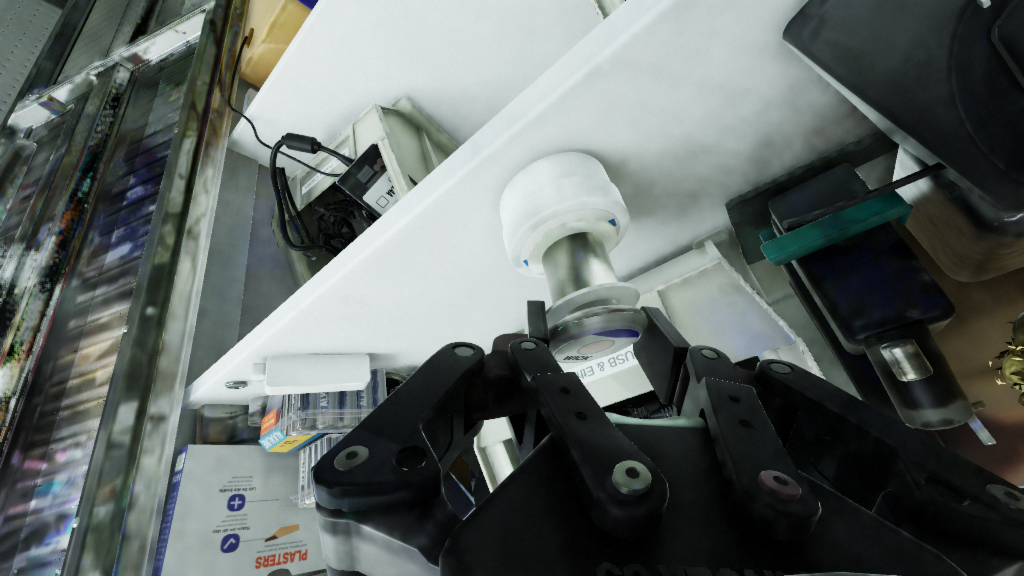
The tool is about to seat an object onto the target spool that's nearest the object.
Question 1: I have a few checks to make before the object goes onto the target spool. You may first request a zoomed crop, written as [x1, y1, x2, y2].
[470, 200, 710, 440]
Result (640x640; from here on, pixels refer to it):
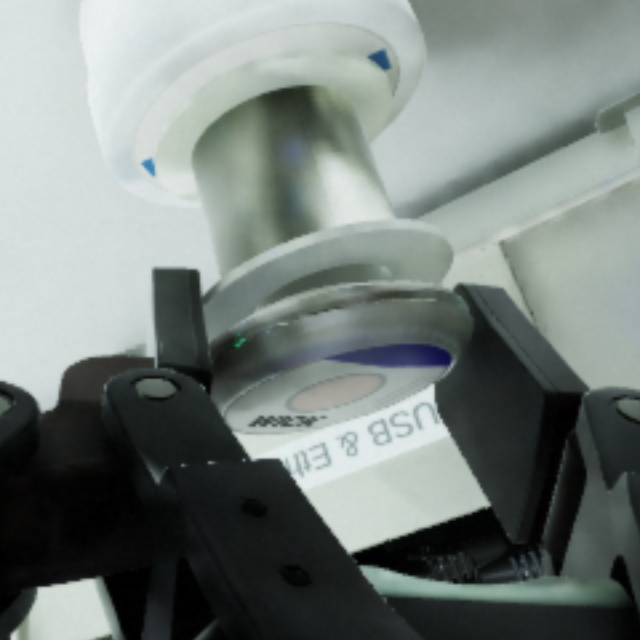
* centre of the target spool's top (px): [323, 300]
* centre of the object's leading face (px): [313, 323]
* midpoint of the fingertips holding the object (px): [313, 330]
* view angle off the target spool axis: 69°
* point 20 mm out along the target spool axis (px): [362, 420]
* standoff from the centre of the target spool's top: 0.53 cm
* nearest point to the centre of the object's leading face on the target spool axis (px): [333, 330]
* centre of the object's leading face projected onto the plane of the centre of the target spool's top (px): [303, 292]
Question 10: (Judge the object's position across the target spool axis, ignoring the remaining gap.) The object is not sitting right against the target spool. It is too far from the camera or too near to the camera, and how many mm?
Too near to the camera, by 6.0 mm.
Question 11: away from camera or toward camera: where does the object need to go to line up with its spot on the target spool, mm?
away from camera, 6.0 mm
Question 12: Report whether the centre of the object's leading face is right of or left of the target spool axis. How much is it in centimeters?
left, 0.25 cm
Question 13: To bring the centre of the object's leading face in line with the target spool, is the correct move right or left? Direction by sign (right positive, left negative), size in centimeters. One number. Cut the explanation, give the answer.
0.25
